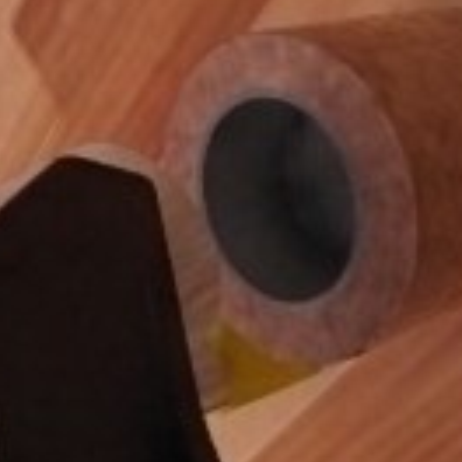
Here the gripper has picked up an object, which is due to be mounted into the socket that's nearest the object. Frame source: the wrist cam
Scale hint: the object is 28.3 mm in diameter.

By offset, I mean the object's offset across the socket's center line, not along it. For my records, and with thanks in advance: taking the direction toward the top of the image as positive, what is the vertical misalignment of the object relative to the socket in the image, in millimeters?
-1 mm
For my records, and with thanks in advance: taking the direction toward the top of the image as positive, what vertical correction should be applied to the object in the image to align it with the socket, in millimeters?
+1 mm
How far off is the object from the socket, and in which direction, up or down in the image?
1 mm down
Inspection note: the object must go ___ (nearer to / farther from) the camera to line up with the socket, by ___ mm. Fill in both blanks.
Farther from, 3 mm
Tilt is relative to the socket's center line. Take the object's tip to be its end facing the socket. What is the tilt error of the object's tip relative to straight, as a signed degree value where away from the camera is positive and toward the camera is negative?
+8°
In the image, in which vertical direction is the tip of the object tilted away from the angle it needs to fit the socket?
Up
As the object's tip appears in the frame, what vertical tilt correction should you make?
Tip tilted down
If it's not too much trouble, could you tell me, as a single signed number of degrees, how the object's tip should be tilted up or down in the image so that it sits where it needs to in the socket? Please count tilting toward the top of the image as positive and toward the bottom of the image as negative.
-12°
